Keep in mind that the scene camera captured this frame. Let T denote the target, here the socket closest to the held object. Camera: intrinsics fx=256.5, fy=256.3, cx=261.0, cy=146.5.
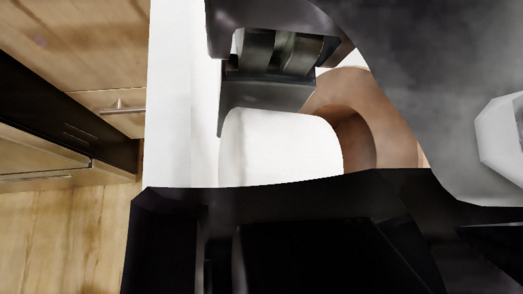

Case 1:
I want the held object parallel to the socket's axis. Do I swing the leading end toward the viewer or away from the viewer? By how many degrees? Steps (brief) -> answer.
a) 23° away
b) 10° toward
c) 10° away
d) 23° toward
If it were straight, the held object would be seen about 51° from end-on
It's seen about 61° from end-on
Its back end leans 61 - 51 = 10° away from the viewer, so its leading end points toward the viewer
Answer: c

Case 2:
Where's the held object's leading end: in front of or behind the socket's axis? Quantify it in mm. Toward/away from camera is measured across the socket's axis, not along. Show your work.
Leading end at [309, 169], socket at [326, 160]
Gap along the axis ≈ 3.5 mm
Pushed straight in, it lands at [318, 169]
Its miss has a component of 7.1 px away from the viewer
Scale that way ≈ 2.39 px/mm
Offset = 7.1 / 2.39 = 3.0 mm
Answer: 3.0 mm behind

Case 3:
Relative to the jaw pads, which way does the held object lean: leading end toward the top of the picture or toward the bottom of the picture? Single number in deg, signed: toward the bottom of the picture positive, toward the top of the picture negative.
0

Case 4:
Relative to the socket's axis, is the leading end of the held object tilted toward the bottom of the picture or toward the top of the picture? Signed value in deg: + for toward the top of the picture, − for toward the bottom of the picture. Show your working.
Leading end at [309, 169]
20 mm back along its center line: [241, 168]
If it were straight, that would be at [245, 168]
The difference has a component of 0.2 px toward the bottom of the picture
At about 3.94 px/mm, that's 0.2 / 3.94 = 0.1 mm
Its back end leans asin(0.1 / 20) = 0° that way
Answer: 0
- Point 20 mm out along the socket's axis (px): [264, 157]
